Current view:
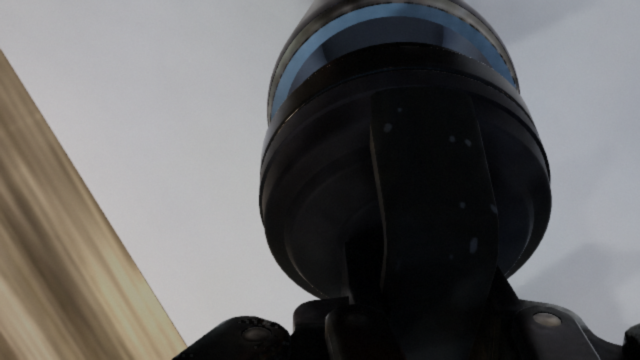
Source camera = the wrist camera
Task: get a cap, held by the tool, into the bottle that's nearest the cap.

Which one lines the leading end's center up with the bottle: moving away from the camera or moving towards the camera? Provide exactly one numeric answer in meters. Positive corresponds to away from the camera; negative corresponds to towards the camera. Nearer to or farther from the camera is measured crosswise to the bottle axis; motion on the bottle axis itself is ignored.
0.000

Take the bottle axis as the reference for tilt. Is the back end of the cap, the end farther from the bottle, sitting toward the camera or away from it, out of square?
Away from it

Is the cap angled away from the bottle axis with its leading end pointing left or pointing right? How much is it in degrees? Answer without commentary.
Left, 1.1°
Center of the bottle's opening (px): [394, 130]
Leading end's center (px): [394, 146]
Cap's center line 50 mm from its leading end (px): [414, 278]
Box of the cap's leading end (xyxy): [276, 42, 514, 228]
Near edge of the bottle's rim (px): [379, 16]
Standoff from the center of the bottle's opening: 0.015 m
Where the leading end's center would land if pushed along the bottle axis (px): [392, 131]
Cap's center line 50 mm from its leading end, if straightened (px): [402, 213]
